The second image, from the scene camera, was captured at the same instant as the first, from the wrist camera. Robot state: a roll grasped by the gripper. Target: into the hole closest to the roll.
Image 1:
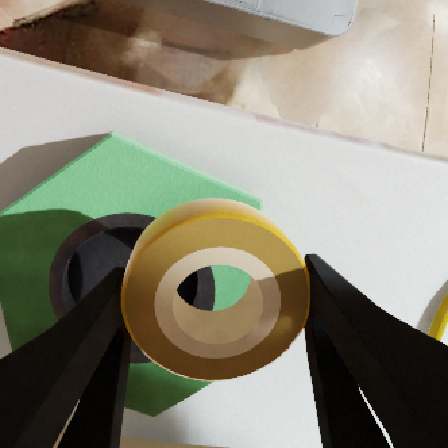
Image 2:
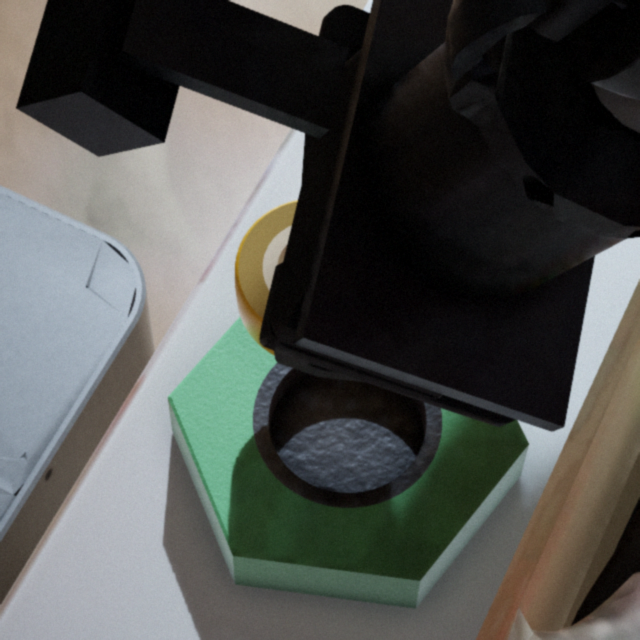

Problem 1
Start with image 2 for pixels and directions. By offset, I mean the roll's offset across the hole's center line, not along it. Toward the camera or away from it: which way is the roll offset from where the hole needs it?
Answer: Away

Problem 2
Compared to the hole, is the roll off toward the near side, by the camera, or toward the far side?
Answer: Toward the far side, 25 mm.

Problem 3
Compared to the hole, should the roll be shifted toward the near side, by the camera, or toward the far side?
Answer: Toward the near side, 25 mm.

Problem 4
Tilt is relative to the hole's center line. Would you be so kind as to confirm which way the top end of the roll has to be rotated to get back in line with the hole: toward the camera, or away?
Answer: Away

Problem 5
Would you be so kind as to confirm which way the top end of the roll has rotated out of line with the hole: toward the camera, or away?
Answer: Toward

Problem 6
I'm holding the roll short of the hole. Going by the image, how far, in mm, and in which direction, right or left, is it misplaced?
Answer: 11 mm, left

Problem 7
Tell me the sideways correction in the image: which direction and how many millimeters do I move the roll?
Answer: Right, 11 mm

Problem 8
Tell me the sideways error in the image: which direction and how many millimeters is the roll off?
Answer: Left, 11 mm
